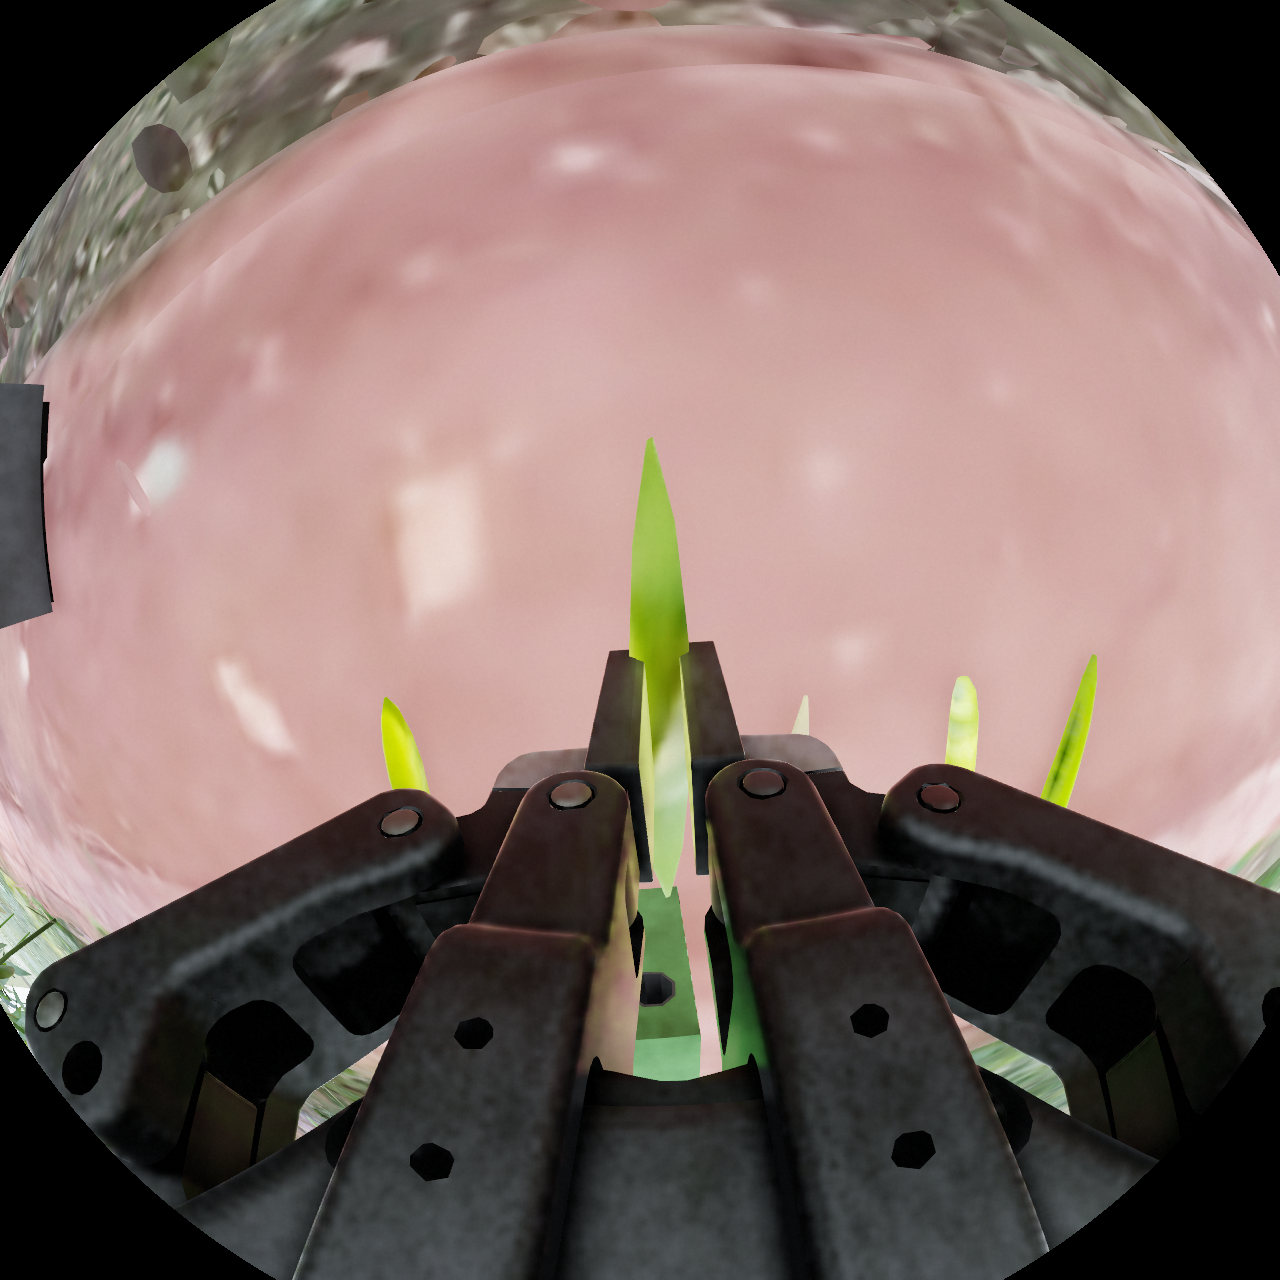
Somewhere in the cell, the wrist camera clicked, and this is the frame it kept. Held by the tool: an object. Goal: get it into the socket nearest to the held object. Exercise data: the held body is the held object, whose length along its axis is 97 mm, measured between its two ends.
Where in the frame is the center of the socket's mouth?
(651, 988)

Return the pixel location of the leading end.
(667, 896)

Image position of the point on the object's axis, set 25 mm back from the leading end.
(664, 812)

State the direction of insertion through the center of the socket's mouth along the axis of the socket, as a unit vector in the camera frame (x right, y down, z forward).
[0.07, 0.97, 0.25]

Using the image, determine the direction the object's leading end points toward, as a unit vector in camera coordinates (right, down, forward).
[0.05, 0.96, 0.28]

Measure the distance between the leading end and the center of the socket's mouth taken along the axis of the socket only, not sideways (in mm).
35.5 mm

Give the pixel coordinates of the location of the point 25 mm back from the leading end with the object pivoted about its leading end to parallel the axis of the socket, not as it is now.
(662, 810)

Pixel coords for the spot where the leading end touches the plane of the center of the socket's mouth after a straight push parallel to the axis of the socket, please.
(671, 984)

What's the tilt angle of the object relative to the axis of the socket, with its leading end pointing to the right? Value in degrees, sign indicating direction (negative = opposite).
-0.8

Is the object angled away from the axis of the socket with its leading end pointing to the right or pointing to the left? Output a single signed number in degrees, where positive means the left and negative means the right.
0.8

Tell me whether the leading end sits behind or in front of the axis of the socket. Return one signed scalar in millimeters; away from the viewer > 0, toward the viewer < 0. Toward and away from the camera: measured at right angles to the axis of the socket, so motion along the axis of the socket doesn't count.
1.0

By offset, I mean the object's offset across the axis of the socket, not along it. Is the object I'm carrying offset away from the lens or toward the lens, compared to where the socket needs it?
It's offset away from the lens.

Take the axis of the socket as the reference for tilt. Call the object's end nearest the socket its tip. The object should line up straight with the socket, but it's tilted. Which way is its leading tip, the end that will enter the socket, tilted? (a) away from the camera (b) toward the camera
a

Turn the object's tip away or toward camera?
toward
